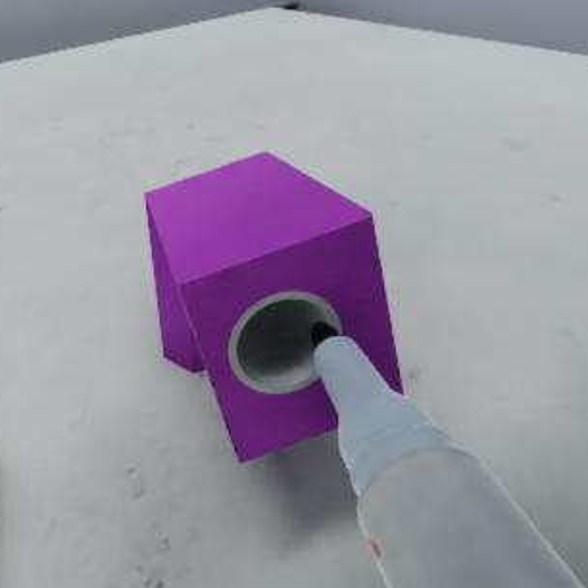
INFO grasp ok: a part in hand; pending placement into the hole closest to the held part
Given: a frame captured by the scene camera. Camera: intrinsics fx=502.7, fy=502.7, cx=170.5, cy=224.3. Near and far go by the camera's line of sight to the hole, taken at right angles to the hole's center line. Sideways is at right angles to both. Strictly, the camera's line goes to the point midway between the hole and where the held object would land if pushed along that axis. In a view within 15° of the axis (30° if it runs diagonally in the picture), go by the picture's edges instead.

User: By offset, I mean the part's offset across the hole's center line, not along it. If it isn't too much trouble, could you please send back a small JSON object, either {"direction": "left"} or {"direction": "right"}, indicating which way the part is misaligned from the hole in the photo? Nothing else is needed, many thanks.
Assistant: {"direction": "right"}
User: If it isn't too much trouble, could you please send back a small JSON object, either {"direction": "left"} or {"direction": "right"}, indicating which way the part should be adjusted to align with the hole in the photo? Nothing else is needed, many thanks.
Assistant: {"direction": "left"}
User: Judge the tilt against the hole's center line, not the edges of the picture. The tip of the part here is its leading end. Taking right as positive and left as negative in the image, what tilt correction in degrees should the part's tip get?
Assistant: -5°
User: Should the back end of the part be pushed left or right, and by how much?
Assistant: Right, 5°
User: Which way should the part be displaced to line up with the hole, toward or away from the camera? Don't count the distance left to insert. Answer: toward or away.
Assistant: away
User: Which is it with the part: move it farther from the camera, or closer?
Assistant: Move it farther from the camera, 0.9 mm.
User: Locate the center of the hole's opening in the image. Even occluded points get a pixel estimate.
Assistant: (285, 344)
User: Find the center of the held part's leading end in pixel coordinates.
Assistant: (318, 326)
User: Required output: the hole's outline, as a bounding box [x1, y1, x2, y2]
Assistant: [236, 298, 333, 387]
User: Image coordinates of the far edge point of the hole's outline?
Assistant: (310, 376)
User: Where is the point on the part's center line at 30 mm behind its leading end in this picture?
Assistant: (417, 489)
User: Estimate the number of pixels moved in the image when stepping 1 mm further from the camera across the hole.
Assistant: 5.2
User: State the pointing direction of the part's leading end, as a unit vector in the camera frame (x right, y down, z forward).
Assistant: [-0.05, -0.34, 0.94]
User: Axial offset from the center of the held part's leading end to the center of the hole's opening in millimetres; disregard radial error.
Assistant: 1.9 mm
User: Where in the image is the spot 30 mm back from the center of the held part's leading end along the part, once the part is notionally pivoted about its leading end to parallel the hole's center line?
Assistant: (446, 483)
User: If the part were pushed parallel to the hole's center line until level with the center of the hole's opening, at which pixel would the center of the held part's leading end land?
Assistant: (312, 319)
